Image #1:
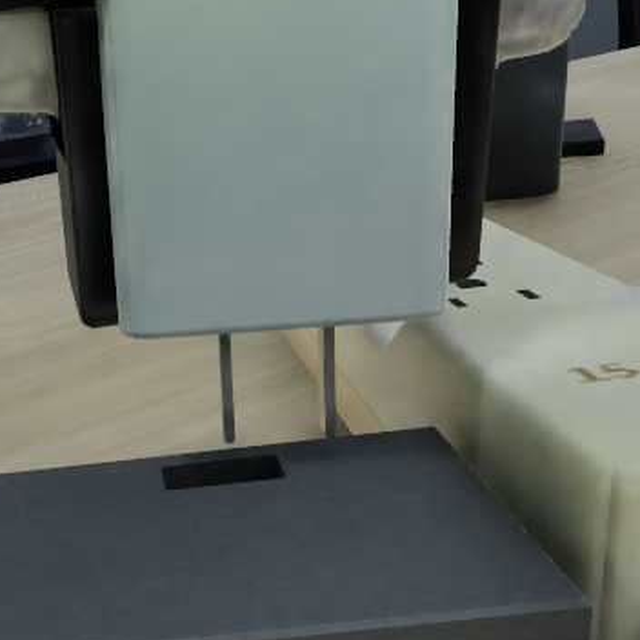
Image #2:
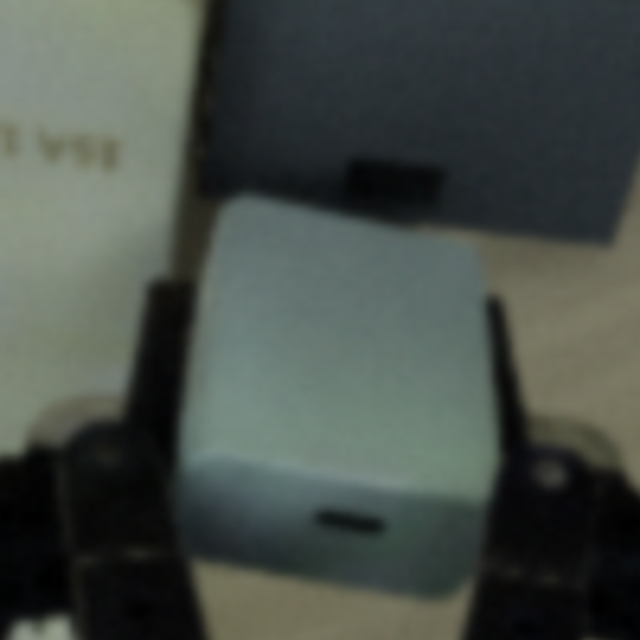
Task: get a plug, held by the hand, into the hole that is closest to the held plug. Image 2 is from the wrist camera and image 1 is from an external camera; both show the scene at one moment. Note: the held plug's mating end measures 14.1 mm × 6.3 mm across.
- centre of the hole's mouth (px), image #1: (222, 472)
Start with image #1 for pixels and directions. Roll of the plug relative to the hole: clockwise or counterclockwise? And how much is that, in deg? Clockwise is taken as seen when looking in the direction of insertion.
6° clockwise
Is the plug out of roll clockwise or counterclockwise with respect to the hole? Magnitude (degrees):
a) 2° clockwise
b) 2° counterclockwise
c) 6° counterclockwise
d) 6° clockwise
d
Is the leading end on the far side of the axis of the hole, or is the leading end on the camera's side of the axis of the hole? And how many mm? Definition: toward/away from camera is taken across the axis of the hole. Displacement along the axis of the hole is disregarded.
4.2 mm to the far side
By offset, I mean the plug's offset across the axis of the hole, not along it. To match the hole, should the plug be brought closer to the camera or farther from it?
Closer
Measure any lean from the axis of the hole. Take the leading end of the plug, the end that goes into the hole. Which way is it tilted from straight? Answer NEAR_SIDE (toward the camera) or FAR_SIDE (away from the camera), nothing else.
NEAR_SIDE
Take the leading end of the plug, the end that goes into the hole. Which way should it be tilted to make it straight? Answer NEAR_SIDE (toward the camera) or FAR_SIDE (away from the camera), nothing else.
FAR_SIDE
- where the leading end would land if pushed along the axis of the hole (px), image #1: (279, 455)
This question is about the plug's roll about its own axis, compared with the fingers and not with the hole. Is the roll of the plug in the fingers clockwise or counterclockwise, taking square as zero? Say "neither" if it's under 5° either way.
clockwise
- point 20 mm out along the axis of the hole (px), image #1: (211, 322)
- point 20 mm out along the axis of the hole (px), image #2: (403, 259)
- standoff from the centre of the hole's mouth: 3.0 mm
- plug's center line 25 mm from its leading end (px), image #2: (340, 317)
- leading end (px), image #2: (340, 205)
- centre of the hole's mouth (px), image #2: (394, 183)
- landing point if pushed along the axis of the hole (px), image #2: (340, 194)
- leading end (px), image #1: (278, 434)
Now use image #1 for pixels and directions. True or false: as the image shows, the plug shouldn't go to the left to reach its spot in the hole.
False
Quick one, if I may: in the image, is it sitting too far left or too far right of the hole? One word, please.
right
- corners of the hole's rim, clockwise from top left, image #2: (349, 156), (447, 169), (437, 208), (341, 196)
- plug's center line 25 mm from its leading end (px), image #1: (269, 239)
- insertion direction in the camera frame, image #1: [0.12, 0.92, 0.39]
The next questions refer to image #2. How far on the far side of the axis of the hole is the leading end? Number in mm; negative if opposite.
1.1
